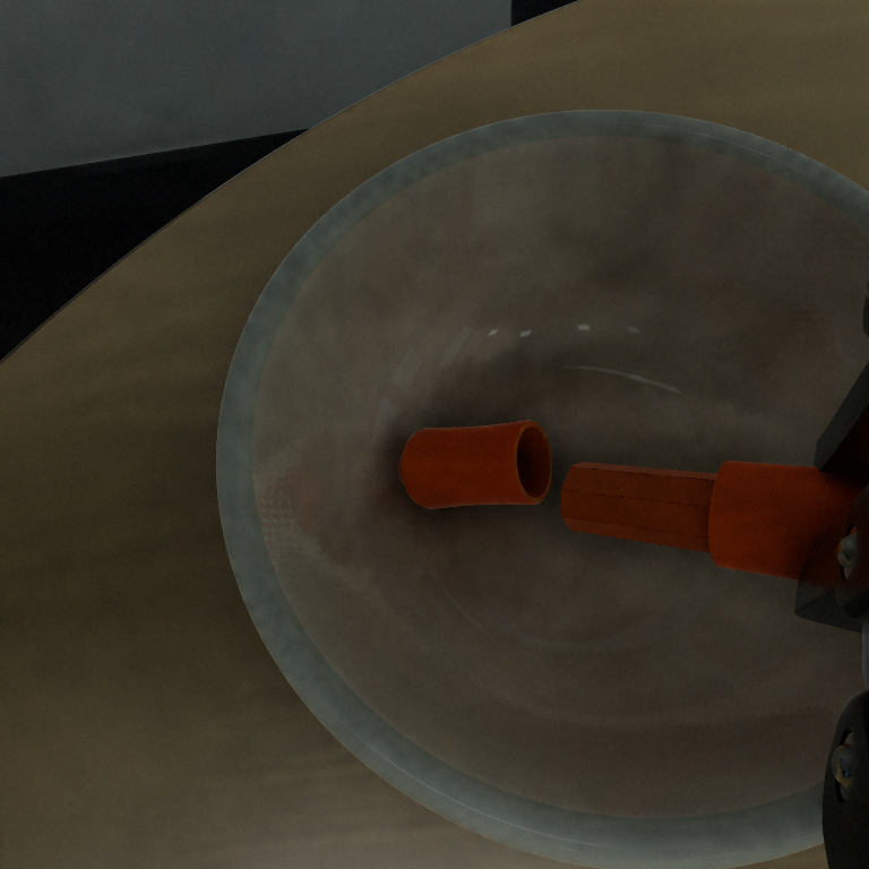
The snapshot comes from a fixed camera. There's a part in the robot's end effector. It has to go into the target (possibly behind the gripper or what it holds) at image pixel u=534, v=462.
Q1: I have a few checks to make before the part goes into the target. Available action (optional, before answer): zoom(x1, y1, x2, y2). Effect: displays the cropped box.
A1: zoom(449, 310, 869, 730)
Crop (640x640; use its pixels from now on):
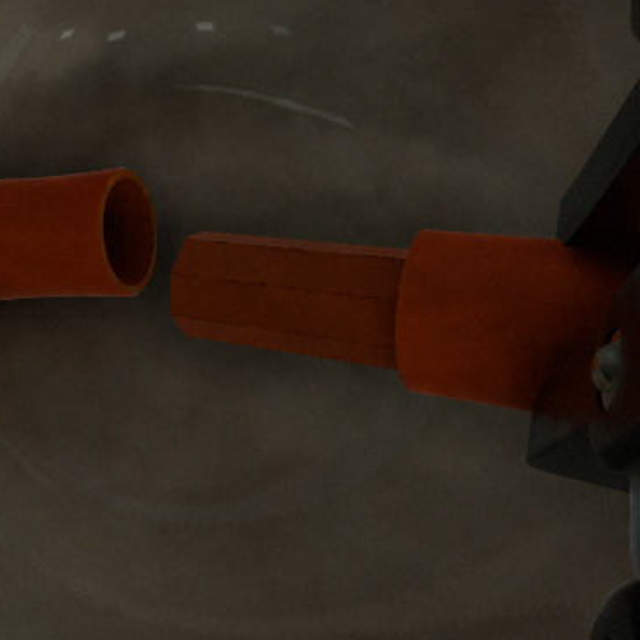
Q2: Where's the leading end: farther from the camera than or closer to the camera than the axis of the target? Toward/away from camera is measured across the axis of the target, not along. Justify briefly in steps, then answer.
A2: Leading end at (194, 283), target at (129, 231)
Gap along the axis ≈ 10.5 mm
Pushed straight in, it lands at (120, 285)
Its miss has a component of 11.8 px closer to the camera
Scale that way ≈ 3.46 px/mm
Offset = 11.8 / 3.46 = 3.4 mm
=> Closer
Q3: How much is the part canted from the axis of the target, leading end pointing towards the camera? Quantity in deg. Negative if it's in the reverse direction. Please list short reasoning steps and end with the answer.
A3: If it were straight, the part would be seen about 66° from end-on
It's seen about 64° from end-on
Its back end leans 66 - 64 = 2° closer to the camera, so its leading end points farther from the camera
=> -2
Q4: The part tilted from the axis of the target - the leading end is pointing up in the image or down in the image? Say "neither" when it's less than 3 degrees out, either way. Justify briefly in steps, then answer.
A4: Leading end at (194, 283)
30 mm back along its center line: (448, 314)
If it were straight, that would be at (451, 276)
The difference has a component of 37.0 px down in the image
At about 9.28 px/mm, that's 37.0 / 9.28 = 4.0 mm
Its back end leans asin(4.0 / 30) = 8° that way, so its leading end points up in the image
=> Up
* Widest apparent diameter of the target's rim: 109 px
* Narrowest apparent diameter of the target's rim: 50 px
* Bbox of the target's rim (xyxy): [103, 177, 153, 286]
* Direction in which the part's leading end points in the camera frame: [-0.78, -0.05, 0.63]
